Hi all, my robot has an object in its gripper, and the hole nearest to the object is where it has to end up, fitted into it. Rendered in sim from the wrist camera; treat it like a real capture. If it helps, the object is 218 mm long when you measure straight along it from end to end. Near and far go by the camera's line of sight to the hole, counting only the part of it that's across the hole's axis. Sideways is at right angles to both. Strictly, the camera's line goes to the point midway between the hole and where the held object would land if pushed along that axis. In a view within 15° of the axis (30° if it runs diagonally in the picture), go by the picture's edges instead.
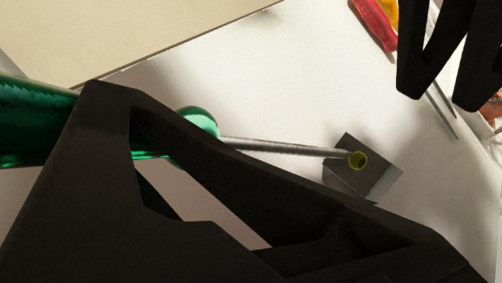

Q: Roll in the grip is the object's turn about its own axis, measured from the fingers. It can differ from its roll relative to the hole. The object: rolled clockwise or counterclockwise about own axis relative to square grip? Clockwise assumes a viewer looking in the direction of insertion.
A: counterclockwise
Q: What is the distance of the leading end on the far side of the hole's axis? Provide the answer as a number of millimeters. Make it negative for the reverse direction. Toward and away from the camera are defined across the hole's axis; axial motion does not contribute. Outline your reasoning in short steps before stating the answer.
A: Leading end at [353, 155], hole at [357, 160]
Gap along the axis ≈ 0.7 mm
Pushed straight in, it lands at [353, 155]
Its miss has a component of 6.3 px farther from the camera
Scale that way ≈ 1.59 px/mm
Offset = 6.3 / 1.59 = 4.0 mm
Answer: 4.0
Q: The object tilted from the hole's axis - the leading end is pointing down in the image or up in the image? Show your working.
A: Leading end at [353, 155]
50 mm back along its center line: [311, 151]
If it were straight, that would be at [316, 133]
The difference has a component of 17.5 px down in the image
At about 2.05 px/mm, that's 17.5 / 2.05 = 8.5 mm
Its back end leans asin(8.5 / 50) = 10° that way, so its leading end points up in the image
Answer: up
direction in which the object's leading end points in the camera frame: [0.63, 0.07, 0.77]
